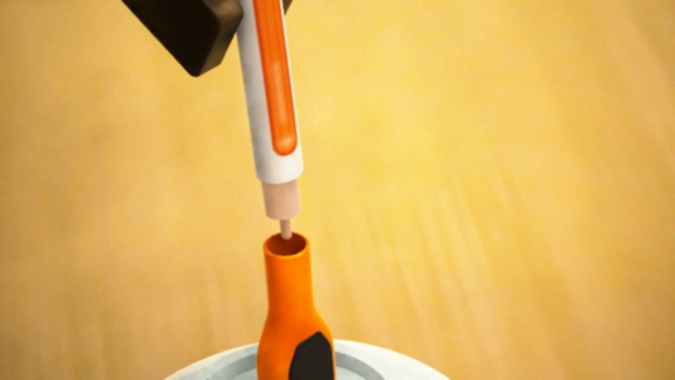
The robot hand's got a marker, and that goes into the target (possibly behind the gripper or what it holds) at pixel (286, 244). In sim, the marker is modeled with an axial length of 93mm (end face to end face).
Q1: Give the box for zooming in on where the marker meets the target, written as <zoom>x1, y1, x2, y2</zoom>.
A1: <zoom>220, 120, 400, 300</zoom>
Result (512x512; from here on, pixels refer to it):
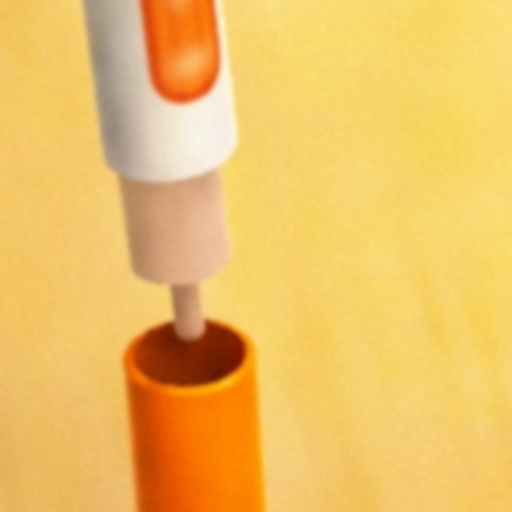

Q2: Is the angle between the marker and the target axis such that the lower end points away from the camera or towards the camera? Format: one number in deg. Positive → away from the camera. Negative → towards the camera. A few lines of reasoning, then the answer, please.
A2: If it were straight, the marker would be seen about 55° from end-on
It's seen about 58° from end-on
Its top leans 58 - 55 = 3° away from the camera, so its lower end points towards the camera
Answer: -3

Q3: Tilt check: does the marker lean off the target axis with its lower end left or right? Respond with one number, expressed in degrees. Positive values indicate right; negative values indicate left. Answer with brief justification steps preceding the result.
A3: Lower end at [191, 338]
20 mm back along its center line: [160, 116]
If it were straight, that would be at [175, 122]
The difference has a component of 14.1 px left
At about 13.23 px/mm, that's 14.1 / 13.23 = 1.1 mm
Its top leans asin(1.1 / 20) = 3° that way, so its lower end points right
Answer: 3

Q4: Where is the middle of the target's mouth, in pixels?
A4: [189, 353]

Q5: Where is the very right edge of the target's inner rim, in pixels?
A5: [246, 349]

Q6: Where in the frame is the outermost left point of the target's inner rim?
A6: [132, 358]

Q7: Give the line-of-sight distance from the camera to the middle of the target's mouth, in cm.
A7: 48.4 cm

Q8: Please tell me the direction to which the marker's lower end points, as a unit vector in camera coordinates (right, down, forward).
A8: [0.11, 0.85, 0.52]

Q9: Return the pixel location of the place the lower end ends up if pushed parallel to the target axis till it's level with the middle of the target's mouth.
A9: [192, 352]
